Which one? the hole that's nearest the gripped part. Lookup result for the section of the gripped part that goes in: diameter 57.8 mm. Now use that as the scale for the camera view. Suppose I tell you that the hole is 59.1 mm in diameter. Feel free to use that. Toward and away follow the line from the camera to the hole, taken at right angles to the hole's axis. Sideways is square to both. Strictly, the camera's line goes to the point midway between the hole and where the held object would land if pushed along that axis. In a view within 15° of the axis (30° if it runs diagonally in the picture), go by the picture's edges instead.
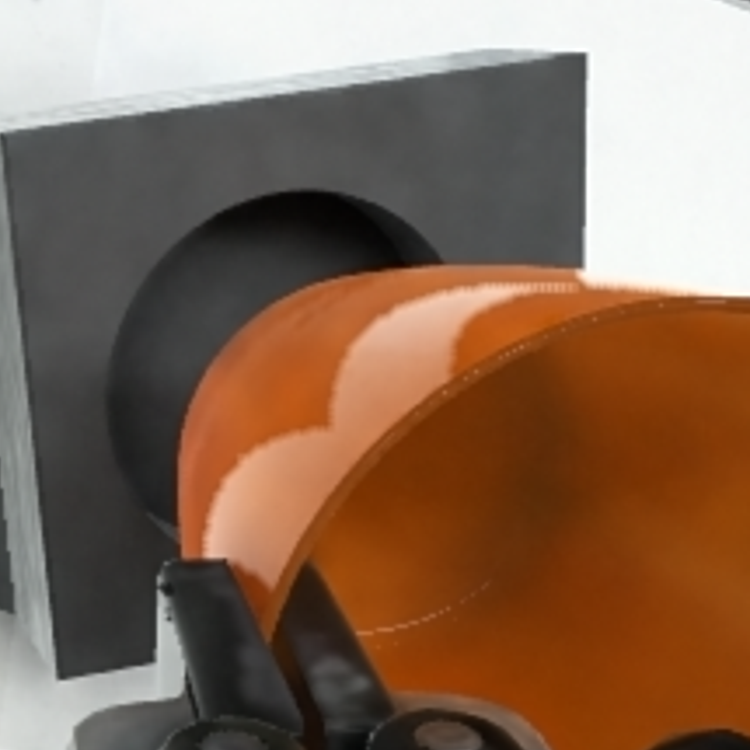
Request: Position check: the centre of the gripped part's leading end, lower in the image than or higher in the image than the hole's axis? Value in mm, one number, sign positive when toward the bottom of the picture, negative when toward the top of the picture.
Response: 4

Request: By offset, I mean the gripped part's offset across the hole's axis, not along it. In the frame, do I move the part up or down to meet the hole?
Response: up
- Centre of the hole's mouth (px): (292, 386)
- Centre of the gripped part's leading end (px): (348, 448)
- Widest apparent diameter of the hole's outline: 393 px
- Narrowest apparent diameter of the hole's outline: 350 px
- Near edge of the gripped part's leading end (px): (206, 365)
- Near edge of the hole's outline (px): (135, 293)
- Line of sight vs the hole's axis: 24.3°
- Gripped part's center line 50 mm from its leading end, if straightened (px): (521, 555)
